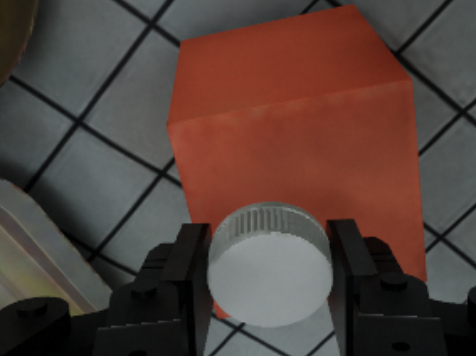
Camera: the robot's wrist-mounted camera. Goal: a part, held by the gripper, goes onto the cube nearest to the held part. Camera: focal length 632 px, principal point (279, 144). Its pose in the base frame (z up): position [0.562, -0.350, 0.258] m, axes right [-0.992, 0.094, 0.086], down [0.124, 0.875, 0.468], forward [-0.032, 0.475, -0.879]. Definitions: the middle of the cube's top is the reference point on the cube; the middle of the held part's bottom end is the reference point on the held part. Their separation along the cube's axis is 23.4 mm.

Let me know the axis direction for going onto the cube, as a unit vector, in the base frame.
[0.00, 0.00, -1.00]

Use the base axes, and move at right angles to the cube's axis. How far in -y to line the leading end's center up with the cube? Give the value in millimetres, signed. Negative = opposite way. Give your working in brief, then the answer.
Move right ≈ 11.9 mm, along [-1.00, -0.06, 0.00]
Move away from the camera ≈ 6.6 mm, along [-0.06, 1.00, 0.00]
y: 11.9 × -0.06 + 6.6 × 1.0 = 5.9 mm
=> -5.9

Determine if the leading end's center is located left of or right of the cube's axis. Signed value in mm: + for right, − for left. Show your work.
Leading end at (269, 250), cube at (308, 210)
Gap along the axis ≈ 23.4 mm
Pushed straight on, it lands at (263, 198)
Its miss has a component of 42.1 px left
Scale that way ≈ 3.54 px/mm
Offset = 42.1 / 3.54 = 11.9 mm
=> -11.9

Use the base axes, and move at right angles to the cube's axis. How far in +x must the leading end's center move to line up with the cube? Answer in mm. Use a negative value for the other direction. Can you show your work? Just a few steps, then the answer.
Move right ≈ 11.9 mm, along [-1.00, -0.06, 0.00]
Move away from the camera ≈ 6.6 mm, along [-0.06, 1.00, 0.00]
x: 11.9 × -1.0 + 6.6 × -0.06 = -12.3 mm
=> -12.3

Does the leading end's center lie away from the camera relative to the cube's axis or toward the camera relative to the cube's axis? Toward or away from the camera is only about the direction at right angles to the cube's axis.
Toward

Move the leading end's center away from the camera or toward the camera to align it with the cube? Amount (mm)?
Away, 6.6 mm

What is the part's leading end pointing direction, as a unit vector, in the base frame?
[-0.05, 0.00, -1.00]

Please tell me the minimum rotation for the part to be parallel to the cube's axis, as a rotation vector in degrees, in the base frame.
[0, -3, 0]

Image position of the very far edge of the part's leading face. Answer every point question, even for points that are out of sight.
(278, 294)

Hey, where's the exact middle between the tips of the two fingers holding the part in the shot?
(269, 267)

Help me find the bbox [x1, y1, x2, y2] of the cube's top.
[163, 78, 427, 321]

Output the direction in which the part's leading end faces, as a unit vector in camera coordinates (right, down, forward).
[-0.03, -0.48, 0.88]

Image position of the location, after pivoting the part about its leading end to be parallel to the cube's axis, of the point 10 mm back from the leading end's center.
(273, 276)

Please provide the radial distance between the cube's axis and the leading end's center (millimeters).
13.6 mm
